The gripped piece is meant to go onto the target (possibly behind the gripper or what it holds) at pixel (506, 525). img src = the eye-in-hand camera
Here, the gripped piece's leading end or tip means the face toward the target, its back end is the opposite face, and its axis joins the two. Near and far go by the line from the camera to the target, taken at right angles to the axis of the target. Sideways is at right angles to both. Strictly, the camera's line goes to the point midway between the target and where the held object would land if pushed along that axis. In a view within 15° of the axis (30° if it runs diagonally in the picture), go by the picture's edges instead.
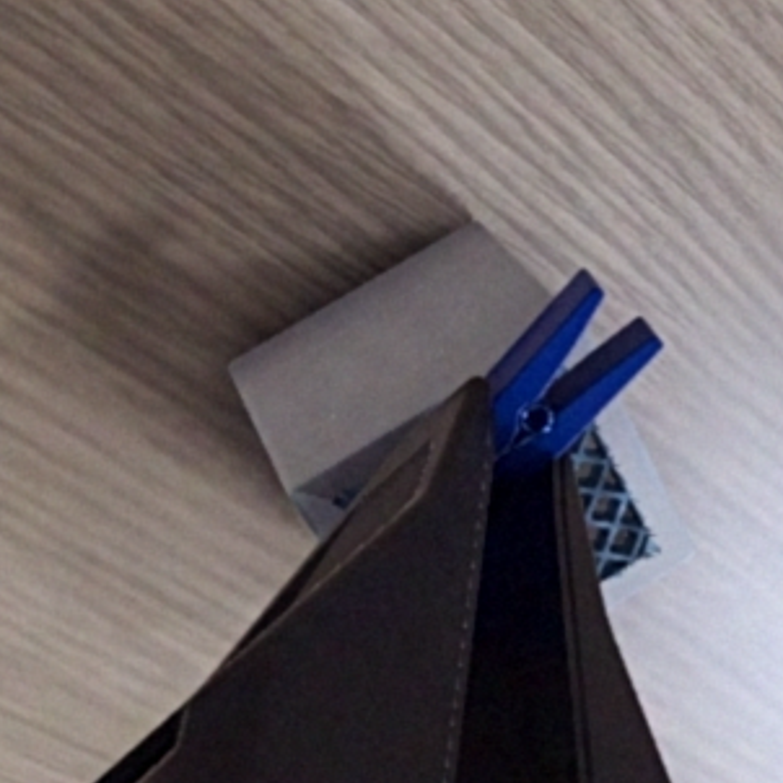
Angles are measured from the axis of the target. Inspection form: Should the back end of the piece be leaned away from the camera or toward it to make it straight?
The back end should be leaned 8° away from the camera.

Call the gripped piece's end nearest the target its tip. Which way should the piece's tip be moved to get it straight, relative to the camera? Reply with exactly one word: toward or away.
toward

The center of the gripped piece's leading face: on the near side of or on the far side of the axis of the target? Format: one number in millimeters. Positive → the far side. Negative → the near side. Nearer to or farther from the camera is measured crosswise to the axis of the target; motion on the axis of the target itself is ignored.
-14.1

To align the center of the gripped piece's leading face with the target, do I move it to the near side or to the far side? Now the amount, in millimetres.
14.1 mm to the far side

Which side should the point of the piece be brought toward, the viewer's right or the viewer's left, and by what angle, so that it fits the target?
The viewer's left, 7°
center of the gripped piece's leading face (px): (484, 439)
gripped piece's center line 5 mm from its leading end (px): (491, 456)
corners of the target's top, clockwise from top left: (282, 492), (580, 313), (700, 554), (437, 721)
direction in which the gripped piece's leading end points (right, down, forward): [-0.24, -0.37, 0.90]
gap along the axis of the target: 4.1 mm
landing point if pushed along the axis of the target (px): (473, 424)
